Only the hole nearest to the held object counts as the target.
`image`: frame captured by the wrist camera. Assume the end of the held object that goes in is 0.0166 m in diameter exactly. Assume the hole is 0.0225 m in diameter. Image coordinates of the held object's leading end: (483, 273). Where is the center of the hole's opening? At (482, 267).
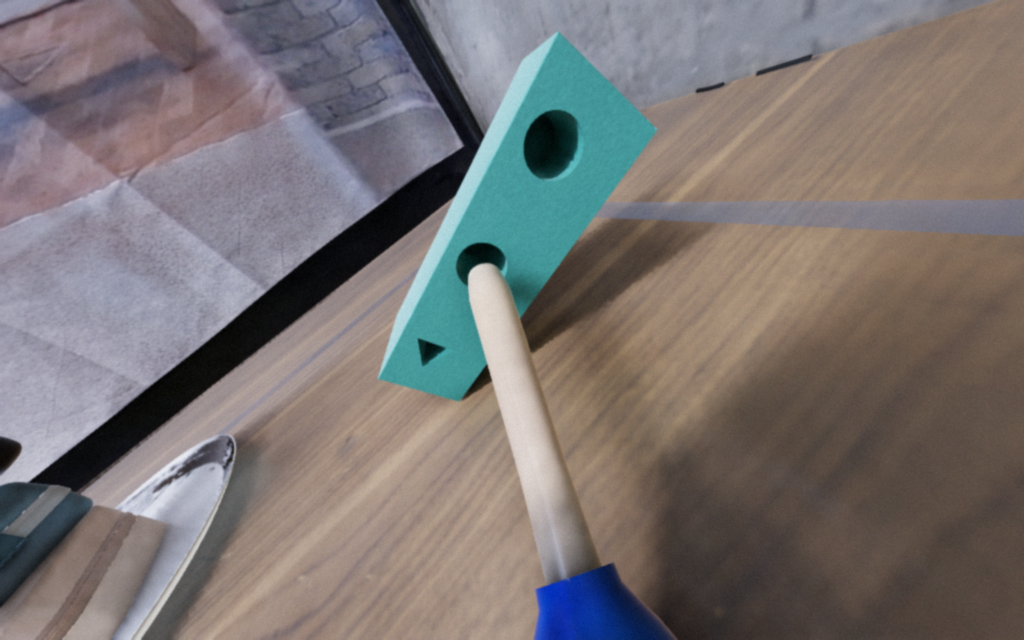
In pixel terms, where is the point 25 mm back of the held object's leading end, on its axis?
(496, 315)

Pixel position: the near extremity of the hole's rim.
(478, 242)

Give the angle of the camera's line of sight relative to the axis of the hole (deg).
25

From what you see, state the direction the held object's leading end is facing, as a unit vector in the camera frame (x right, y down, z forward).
[-0.25, -0.72, 0.64]

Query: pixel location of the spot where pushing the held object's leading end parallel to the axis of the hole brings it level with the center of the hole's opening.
(482, 267)

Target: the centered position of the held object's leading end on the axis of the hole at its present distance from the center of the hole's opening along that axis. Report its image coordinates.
(482, 273)

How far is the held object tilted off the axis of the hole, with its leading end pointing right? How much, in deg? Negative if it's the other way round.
-5

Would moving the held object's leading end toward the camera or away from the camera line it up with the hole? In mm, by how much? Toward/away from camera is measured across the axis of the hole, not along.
0.1 mm toward

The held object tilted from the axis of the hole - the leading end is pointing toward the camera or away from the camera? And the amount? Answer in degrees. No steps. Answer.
13° toward

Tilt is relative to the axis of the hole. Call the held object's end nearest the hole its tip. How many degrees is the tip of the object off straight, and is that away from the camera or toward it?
13°, toward the camera

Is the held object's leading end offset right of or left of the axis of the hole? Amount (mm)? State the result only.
0.2 mm right
